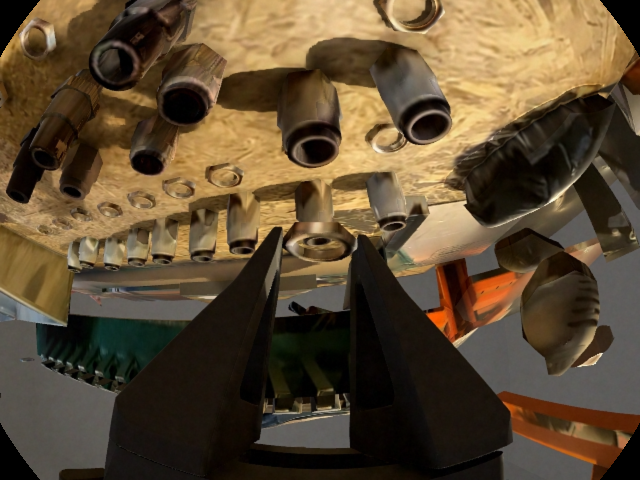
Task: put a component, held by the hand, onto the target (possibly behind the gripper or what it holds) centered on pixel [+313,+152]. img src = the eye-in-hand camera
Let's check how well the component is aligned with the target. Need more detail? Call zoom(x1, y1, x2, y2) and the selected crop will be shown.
zoom(220, 70, 410, 260)
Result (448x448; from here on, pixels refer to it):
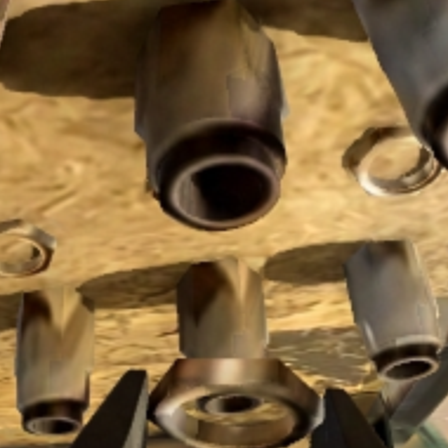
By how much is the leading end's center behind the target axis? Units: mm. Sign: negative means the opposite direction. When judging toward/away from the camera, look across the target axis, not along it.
9.2
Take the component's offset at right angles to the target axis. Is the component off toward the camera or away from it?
away
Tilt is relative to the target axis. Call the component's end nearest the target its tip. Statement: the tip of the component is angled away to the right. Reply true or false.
true
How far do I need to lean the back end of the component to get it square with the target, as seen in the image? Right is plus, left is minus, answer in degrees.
8°
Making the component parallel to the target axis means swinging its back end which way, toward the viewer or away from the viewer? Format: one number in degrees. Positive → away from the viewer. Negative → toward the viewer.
8
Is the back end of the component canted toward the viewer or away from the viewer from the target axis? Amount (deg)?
Toward, 8°
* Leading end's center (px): (234, 400)
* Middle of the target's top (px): (220, 195)
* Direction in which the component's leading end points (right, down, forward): [0.05, -0.89, 0.46]
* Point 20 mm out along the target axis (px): (230, 293)
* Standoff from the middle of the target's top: 34.2 mm
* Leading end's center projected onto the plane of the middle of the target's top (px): (217, 227)
